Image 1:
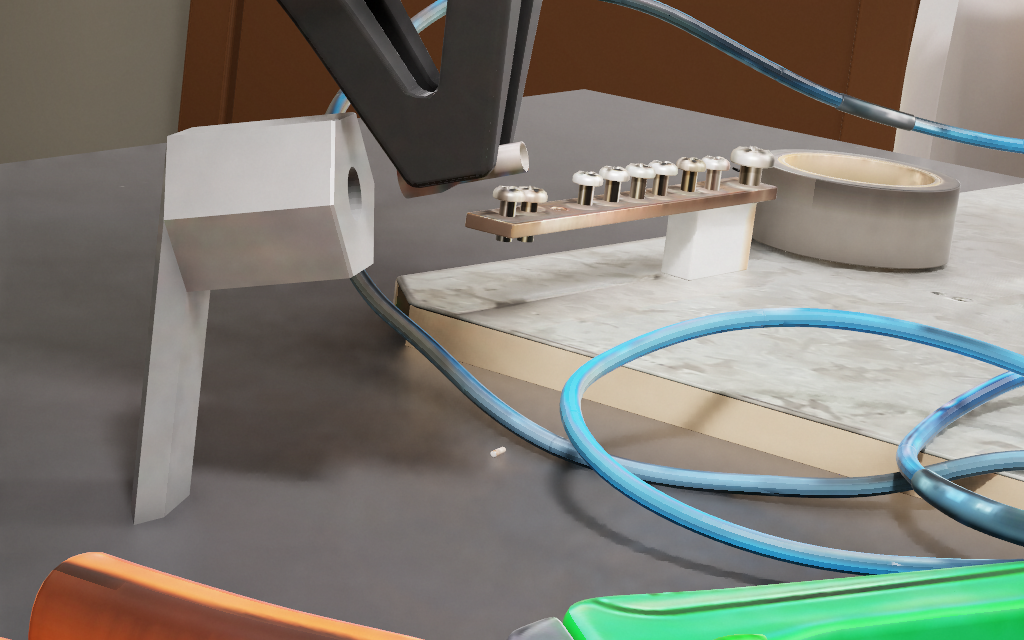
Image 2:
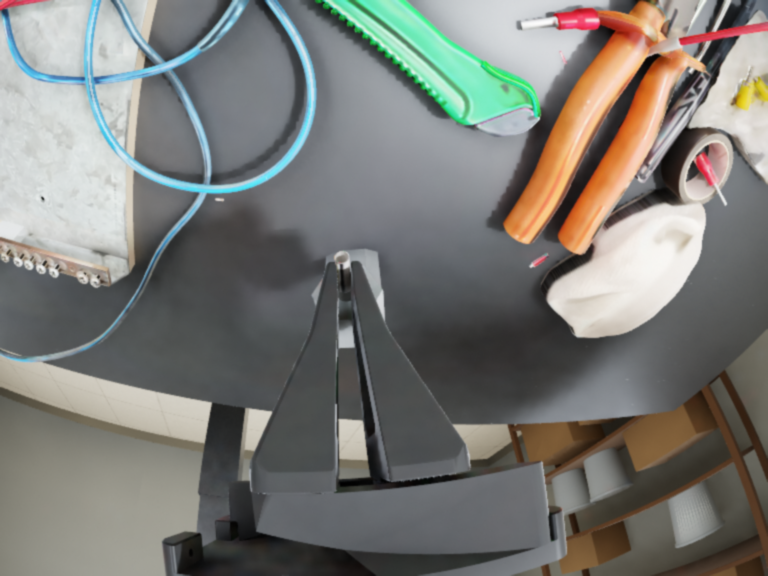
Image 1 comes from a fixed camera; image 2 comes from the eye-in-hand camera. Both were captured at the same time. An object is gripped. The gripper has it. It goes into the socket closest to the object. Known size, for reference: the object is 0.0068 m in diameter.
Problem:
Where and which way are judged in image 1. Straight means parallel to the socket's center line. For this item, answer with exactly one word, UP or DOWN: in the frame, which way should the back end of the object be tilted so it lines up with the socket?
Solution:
DOWN
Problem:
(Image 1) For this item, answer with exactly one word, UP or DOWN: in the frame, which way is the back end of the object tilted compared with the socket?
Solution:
UP
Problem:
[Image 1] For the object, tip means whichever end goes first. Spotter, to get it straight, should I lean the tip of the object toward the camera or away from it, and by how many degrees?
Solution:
Toward the camera, 4.8°
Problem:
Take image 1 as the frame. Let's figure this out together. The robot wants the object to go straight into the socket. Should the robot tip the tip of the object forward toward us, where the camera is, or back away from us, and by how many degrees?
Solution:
Forward toward us, 4.8 degrees.
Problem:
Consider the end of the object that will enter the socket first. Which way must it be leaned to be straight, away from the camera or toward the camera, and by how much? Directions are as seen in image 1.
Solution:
Toward the camera, 4.8°
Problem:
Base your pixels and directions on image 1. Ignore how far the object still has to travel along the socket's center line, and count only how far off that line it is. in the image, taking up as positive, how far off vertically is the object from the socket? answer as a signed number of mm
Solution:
+2 mm
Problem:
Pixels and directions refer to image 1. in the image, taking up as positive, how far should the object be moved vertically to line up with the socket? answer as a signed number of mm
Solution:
-2 mm
